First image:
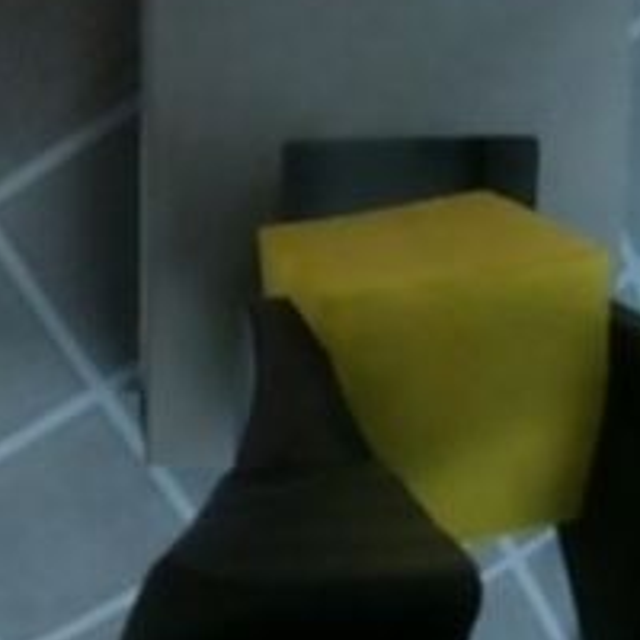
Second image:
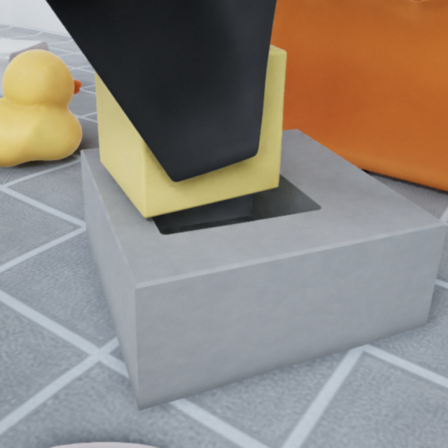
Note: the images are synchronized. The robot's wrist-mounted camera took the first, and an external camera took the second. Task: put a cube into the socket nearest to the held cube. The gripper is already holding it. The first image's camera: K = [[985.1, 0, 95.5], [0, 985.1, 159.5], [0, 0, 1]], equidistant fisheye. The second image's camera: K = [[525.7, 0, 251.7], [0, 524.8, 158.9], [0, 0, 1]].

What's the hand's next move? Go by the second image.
Swing the cube's tail end 2° away from the camera, pivoting on its leading end. Roll it 7° clockwise, as seen from its tail end. Move the cube 8.1 mm right and 1.9 mm toward the camera. Then push it straight in.
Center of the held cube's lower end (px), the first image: x=381, y=325
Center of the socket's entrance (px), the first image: x=409, y=273
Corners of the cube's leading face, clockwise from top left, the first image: x=255, y=220, x=487, y=189, x=491, y=418, x=273, y=455
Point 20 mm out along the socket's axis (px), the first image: x=455, y=309
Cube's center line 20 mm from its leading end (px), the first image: x=427, y=373
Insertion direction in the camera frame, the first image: [0.02, -0.11, 0.99]
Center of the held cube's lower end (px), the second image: x=186, y=174
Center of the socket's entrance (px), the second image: x=217, y=187
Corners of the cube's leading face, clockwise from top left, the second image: x=99, y=162, x=217, y=141, x=279, y=188, x=144, y=220
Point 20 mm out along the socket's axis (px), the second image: x=220, y=113
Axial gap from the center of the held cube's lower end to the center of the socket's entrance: 2.5 mm
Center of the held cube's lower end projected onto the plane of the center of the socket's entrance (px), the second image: x=186, y=183
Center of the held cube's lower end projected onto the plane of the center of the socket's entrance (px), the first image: x=377, y=321
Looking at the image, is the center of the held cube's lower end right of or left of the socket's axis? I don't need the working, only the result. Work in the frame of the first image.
Left
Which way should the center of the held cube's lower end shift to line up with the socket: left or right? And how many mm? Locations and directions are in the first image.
4.5 mm right
